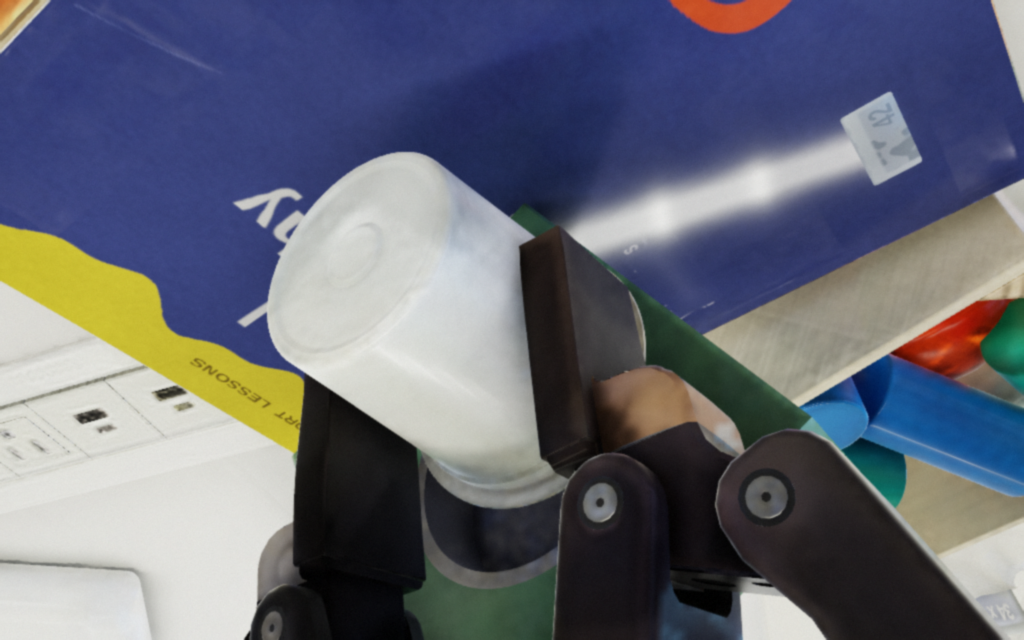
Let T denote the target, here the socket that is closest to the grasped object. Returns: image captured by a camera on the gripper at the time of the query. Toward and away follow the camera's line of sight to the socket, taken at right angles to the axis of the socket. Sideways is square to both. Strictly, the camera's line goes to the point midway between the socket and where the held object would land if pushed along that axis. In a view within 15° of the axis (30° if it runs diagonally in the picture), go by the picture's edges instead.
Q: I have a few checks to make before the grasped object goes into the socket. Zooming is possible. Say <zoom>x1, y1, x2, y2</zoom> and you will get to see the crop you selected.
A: <zoom>260, 30, 870, 640</zoom>
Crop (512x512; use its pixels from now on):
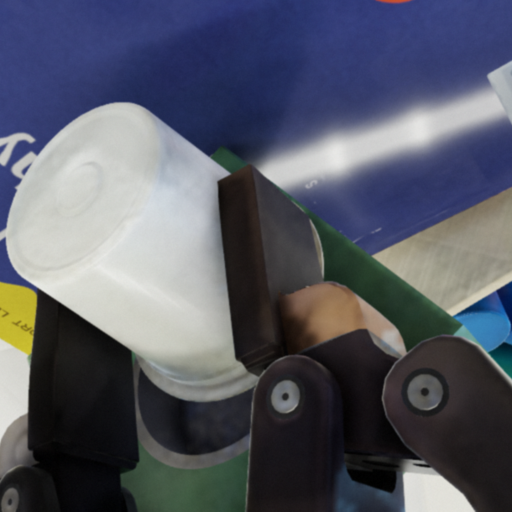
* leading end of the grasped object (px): (220, 289)
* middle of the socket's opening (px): (217, 348)
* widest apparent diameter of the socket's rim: 220 px
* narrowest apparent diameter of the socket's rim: 145 px
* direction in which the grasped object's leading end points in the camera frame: [0.56, 0.45, 0.70]
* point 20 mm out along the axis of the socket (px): (161, 307)
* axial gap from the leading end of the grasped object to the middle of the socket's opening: 1.34 cm
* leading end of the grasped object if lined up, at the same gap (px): (181, 321)
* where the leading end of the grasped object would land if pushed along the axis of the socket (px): (255, 318)

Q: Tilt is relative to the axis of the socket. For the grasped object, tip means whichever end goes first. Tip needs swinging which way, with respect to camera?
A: Toward the camera.

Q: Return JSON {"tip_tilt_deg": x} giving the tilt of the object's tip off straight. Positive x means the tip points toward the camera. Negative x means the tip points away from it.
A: {"tip_tilt_deg": -9}

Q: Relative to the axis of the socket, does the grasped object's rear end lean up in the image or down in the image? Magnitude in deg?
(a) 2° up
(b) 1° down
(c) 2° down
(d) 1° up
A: c

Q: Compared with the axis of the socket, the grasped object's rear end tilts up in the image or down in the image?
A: down

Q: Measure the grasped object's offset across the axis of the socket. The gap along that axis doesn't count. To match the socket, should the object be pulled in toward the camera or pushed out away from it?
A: Pushed out

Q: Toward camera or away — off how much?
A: 4.4 mm toward the camera.
